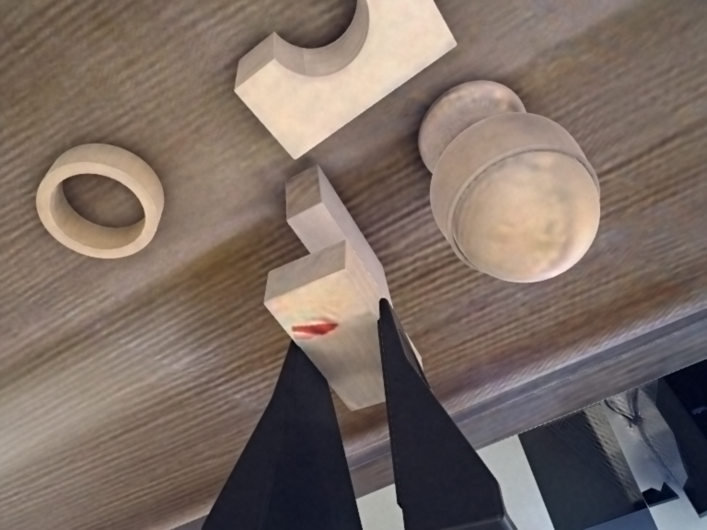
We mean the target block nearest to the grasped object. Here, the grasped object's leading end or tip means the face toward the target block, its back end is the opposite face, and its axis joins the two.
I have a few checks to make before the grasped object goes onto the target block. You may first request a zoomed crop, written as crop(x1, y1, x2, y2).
crop(170, 140, 480, 450)
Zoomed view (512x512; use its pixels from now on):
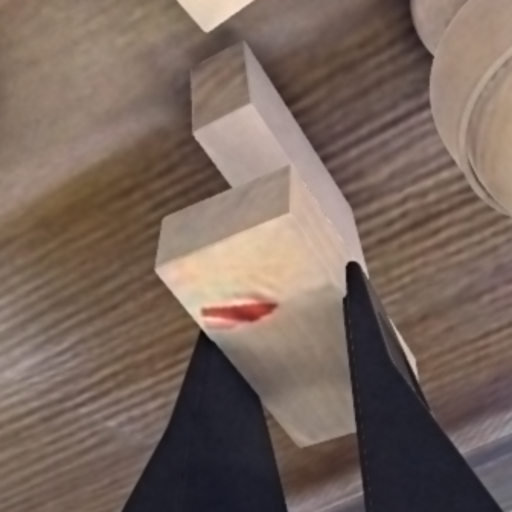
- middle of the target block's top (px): (287, 213)
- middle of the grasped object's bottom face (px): (295, 291)
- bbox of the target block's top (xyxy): [190, 102, 371, 305]
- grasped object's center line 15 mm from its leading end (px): (294, 346)
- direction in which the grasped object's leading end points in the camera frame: [0.00, -0.64, 0.77]
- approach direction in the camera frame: [-0.10, -0.61, 0.78]
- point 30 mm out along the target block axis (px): (300, 303)
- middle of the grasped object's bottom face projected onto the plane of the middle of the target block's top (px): (283, 208)

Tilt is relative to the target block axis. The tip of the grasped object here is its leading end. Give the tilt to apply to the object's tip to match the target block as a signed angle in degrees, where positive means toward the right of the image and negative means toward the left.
-6°

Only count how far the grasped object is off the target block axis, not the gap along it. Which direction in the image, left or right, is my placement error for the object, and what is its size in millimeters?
Left, 1 mm

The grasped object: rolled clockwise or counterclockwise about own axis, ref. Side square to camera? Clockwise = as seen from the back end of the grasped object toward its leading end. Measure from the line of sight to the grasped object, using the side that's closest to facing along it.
counterclockwise

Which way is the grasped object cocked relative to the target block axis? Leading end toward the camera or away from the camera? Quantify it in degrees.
toward, 1°

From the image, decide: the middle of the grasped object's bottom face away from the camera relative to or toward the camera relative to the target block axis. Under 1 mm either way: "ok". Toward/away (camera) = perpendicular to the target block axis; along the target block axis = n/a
toward

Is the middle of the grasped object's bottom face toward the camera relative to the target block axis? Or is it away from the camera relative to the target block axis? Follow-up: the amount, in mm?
toward, 2 mm

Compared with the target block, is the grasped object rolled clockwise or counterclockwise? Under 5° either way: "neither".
neither
